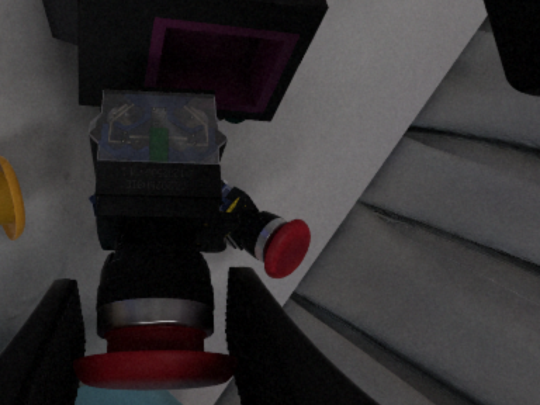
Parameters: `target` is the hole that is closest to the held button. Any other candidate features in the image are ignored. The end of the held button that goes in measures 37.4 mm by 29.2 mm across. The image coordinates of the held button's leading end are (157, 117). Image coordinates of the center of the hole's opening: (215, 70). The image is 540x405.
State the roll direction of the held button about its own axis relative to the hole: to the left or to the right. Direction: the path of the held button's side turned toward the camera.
Left
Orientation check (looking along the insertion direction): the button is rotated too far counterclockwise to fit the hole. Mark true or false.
True
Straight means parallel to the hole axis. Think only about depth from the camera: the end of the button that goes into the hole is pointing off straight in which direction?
Toward the camera
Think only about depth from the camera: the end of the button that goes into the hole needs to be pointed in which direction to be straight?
Away from the camera
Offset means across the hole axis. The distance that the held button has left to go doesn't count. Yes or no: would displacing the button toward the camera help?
No
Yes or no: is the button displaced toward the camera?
Yes
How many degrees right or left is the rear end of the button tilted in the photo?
2° left.
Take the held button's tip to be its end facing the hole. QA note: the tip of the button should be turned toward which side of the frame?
Left
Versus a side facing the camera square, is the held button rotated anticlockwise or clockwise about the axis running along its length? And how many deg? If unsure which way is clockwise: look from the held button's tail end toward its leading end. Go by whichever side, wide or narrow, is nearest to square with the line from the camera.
Clockwise, 2°
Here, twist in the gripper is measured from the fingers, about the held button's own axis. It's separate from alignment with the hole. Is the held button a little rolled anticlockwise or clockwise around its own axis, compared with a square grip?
Clockwise
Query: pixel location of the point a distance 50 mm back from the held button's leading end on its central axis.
(155, 274)
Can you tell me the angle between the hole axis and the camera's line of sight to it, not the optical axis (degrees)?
43°
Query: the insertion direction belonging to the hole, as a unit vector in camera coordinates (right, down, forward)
[-0.03, -0.82, 0.57]
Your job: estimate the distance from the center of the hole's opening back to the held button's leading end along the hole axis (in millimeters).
21.2 mm
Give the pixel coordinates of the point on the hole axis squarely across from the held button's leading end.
(221, 117)
